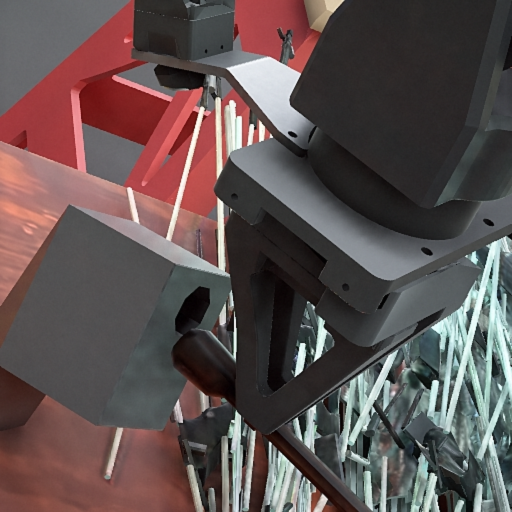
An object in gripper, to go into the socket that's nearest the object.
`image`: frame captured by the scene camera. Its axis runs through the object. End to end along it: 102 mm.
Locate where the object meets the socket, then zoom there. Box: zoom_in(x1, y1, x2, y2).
zoom_in(90, 190, 340, 440)
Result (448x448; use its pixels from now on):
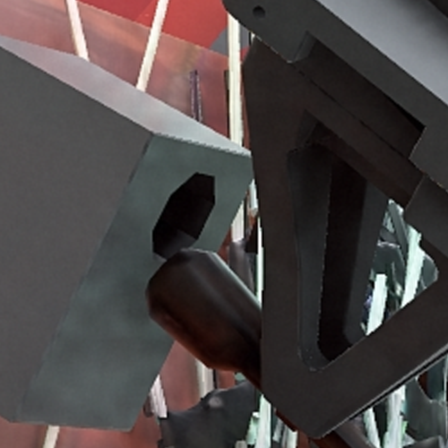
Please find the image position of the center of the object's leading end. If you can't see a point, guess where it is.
(168, 270)
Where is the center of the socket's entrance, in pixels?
(183, 217)
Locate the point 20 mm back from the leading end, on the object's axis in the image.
(239, 341)
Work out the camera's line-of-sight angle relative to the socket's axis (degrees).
63°
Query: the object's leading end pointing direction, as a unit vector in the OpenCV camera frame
[-0.70, -0.67, 0.27]
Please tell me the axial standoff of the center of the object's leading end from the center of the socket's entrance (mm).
7.2 mm
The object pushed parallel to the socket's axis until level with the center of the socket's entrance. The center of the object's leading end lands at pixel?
(139, 253)
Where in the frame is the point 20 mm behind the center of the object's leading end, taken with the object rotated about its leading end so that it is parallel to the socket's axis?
(248, 317)
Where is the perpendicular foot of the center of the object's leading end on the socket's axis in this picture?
(212, 234)
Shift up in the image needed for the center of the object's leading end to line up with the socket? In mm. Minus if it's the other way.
10.4
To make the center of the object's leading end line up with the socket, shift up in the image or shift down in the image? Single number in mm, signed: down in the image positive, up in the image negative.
-10.4
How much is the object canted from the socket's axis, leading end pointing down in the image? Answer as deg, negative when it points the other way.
-14
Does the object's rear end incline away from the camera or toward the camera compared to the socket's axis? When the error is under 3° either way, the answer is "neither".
Away
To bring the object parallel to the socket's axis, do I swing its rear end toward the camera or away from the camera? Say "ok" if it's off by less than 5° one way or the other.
Toward
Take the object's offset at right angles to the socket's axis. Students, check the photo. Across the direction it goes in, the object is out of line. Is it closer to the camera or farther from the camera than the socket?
Closer
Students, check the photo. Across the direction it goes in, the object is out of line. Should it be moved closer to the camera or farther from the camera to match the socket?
Farther
